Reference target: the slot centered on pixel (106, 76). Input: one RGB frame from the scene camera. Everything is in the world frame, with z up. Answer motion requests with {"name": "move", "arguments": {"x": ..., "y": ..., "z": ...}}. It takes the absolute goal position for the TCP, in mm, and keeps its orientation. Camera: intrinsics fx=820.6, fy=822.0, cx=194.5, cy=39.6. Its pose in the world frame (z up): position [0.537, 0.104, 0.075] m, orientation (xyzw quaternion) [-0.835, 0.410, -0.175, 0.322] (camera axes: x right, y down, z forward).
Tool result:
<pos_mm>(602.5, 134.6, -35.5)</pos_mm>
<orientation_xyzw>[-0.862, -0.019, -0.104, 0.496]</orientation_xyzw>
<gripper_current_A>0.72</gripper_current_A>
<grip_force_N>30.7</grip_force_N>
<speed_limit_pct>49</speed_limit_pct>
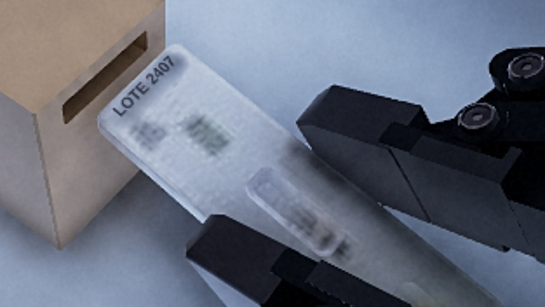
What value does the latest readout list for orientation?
[-0.862, -0.019, -0.104, 0.496]
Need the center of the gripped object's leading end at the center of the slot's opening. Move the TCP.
{"name": "move", "arguments": {"x": 597.8, "y": 136.4, "z": -30.7}}
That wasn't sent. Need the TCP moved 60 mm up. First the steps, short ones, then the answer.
Now at (602.5, 134.6, -35.5)
Move by (0.0, 0.0, 60.0)
x: 602.5 + 0.0 = 602.5
y: 134.6 + 0.0 = 134.6
z: -35.5 + 60.0 = 24.5
Final answer: {"name": "move", "arguments": {"x": 602.5, "y": 134.6, "z": 24.5}}
